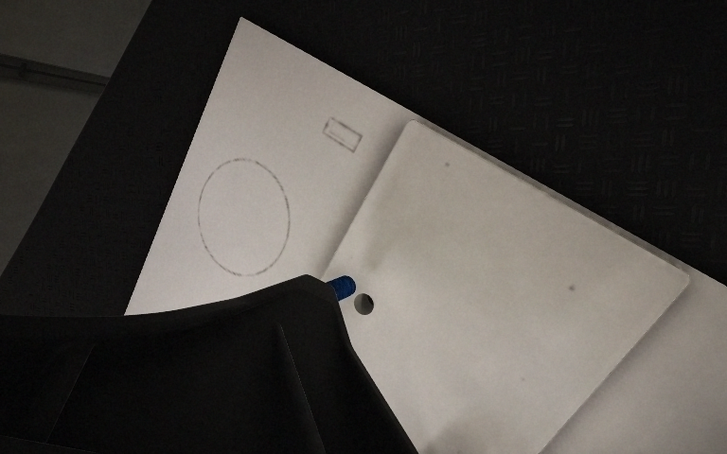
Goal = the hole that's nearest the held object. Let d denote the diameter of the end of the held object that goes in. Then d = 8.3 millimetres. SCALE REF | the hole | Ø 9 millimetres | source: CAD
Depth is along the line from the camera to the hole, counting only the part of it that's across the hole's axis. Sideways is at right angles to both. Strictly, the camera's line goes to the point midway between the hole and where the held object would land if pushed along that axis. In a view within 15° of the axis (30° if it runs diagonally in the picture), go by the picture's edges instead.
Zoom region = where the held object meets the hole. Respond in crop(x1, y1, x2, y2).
crop(310, 210, 440, 340)
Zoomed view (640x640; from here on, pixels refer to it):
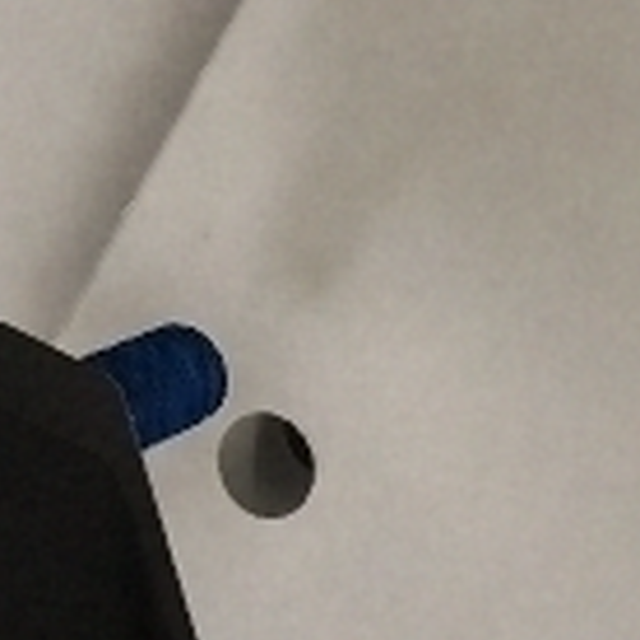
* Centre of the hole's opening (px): [264, 465]
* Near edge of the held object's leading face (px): [221, 352]
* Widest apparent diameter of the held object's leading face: 104 px
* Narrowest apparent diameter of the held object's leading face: 85 px
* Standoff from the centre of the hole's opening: 12 mm
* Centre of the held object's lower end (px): [183, 373]

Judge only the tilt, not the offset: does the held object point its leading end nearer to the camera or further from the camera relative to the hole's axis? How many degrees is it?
4 degrees nearer
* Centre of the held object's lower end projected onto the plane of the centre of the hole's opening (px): [248, 344]
